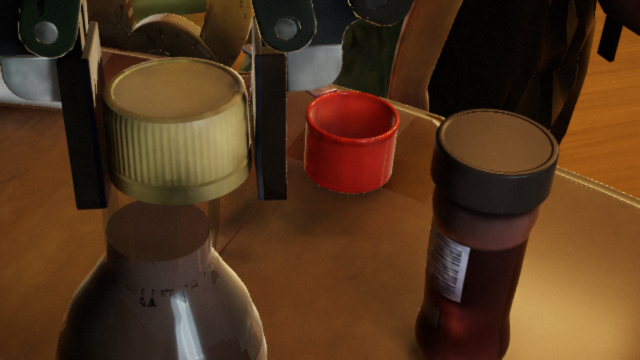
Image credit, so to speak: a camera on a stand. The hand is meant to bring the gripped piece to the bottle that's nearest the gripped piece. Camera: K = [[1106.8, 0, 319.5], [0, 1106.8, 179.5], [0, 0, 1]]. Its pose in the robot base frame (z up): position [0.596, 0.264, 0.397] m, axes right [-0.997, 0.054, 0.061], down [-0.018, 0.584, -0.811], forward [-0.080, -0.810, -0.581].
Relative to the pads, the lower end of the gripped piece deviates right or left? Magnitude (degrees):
0°
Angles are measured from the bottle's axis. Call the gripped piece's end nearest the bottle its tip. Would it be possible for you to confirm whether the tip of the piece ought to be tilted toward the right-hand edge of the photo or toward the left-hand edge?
It ought to be tilted toward the left-hand edge.
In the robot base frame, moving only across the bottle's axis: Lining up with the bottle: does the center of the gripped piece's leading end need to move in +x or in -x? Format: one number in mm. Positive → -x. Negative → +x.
-4.5
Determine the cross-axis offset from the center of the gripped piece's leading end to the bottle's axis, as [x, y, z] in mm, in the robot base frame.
[4.5, 2.0, 0.0]
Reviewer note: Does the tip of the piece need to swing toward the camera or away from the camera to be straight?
The tip needs to swing 4° away from the camera.
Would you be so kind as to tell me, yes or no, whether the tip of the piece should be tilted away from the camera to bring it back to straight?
Yes
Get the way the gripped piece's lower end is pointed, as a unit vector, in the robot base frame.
[-0.05, 0.06, -1.00]
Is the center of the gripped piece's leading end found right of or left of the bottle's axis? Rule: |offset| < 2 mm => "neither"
right
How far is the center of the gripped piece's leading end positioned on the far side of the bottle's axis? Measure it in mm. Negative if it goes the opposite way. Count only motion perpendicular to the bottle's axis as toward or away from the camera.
1.7
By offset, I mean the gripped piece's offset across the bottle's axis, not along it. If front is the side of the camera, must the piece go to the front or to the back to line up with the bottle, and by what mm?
To the front, 1.7 mm.
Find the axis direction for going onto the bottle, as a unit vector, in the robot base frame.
[0.00, 0.00, -1.00]
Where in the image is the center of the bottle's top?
[160, 179]
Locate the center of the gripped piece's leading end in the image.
[180, 165]
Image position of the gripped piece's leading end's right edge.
[252, 161]
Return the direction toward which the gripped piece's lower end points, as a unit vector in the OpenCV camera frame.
[-0.01, 0.85, 0.53]
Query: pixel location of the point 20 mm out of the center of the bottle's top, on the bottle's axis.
[158, 105]
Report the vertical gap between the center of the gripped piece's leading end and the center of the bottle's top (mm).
2.4
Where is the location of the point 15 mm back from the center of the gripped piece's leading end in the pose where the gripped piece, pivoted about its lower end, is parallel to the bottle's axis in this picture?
[179, 110]
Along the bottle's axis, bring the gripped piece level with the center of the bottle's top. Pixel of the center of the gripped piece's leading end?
[180, 174]
